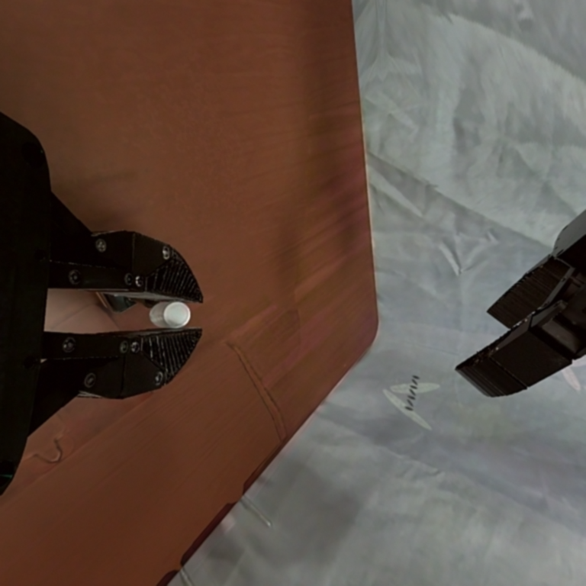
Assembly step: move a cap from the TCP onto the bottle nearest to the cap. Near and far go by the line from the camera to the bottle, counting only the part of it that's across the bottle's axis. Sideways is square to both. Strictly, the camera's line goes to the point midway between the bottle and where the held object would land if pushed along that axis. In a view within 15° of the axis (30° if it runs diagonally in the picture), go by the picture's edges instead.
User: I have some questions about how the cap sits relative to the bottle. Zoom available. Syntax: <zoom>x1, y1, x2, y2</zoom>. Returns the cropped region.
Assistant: <zoom>120, 260, 220, 360</zoom>
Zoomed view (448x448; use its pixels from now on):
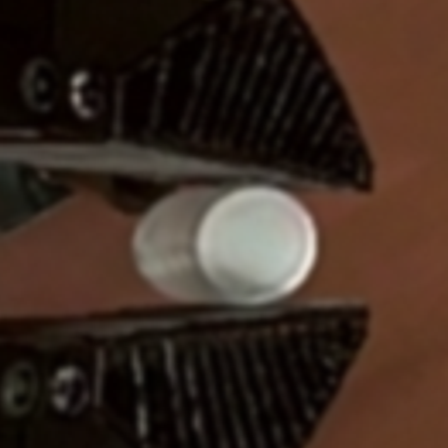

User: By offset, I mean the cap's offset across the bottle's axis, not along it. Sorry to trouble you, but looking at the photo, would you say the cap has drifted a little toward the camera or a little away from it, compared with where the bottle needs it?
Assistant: away

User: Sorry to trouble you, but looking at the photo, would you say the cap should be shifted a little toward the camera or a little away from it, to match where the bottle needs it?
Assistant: toward

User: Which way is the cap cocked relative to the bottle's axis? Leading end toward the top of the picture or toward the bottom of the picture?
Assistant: down

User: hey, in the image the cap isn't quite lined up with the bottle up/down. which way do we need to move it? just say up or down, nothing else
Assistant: up

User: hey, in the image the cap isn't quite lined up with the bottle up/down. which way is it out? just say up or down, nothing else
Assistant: down

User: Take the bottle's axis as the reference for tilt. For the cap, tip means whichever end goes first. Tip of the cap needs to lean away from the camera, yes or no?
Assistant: No

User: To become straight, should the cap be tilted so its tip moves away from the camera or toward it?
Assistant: It should be tilted so its tip moves toward the camera.
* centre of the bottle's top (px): (140, 178)
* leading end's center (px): (194, 245)
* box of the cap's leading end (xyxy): [134, 190, 250, 300]
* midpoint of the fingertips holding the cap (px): (288, 246)
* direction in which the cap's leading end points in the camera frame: [-0.61, 0.06, 0.79]
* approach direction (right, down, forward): [-0.74, -0.18, 0.65]
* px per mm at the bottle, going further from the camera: 6.3
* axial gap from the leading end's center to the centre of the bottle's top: 15.8 mm
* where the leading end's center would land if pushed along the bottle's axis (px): (146, 222)
